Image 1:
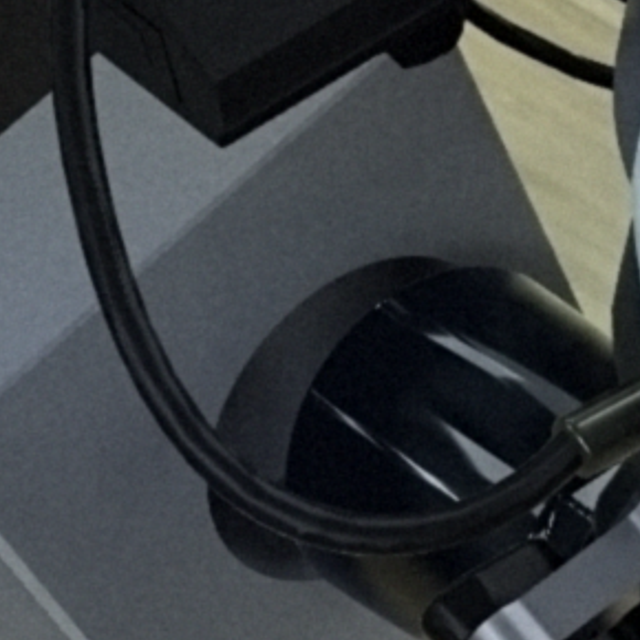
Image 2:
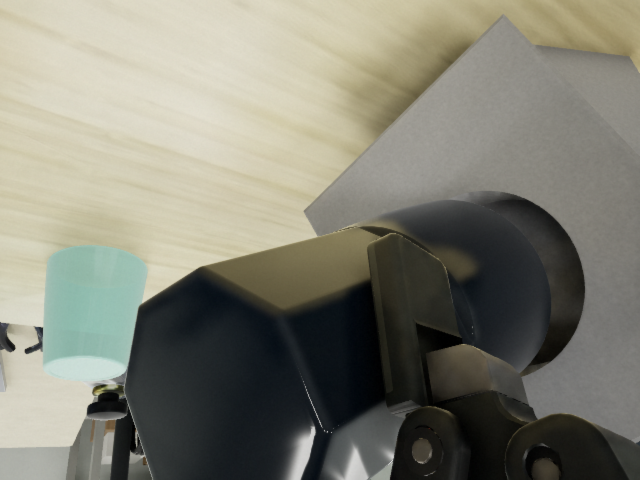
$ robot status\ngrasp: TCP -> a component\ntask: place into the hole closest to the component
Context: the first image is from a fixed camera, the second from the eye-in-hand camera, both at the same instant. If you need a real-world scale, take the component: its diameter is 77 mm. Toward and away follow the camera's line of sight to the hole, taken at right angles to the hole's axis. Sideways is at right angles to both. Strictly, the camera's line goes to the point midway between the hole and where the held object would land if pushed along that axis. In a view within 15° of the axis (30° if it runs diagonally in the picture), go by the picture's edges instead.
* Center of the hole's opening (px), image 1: [361, 423]
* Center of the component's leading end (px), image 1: [437, 436]
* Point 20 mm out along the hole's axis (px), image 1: [417, 468]
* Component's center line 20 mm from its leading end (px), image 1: [493, 474]
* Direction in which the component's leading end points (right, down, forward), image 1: [-0.55, -0.40, 0.73]
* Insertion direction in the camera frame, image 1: [-0.58, -0.49, 0.65]
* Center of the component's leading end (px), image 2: [448, 295]
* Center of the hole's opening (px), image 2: [480, 284]
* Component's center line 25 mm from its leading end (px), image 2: [424, 307]
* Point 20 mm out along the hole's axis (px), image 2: [462, 286]
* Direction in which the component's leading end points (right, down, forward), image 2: [0.56, -0.07, 0.83]
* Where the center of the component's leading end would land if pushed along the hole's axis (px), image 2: [463, 293]
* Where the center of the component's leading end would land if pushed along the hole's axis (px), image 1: [391, 400]

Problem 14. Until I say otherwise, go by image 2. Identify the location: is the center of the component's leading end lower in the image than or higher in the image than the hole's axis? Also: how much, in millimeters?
3 mm lower

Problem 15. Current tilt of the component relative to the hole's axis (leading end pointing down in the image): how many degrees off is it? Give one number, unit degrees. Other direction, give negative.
-7

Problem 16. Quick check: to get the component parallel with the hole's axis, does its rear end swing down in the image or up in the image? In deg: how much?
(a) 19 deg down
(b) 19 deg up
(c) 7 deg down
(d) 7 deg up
d

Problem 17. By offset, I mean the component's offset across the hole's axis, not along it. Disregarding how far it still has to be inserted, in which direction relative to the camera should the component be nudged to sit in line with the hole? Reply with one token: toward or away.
toward

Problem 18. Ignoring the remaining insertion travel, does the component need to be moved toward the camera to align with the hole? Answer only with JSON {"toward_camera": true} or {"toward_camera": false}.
{"toward_camera": true}

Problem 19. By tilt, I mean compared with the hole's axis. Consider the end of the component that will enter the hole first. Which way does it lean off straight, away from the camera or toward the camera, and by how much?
Away from the camera, 2°

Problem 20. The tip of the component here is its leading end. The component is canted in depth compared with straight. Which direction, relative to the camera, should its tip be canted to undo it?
Toward the camera
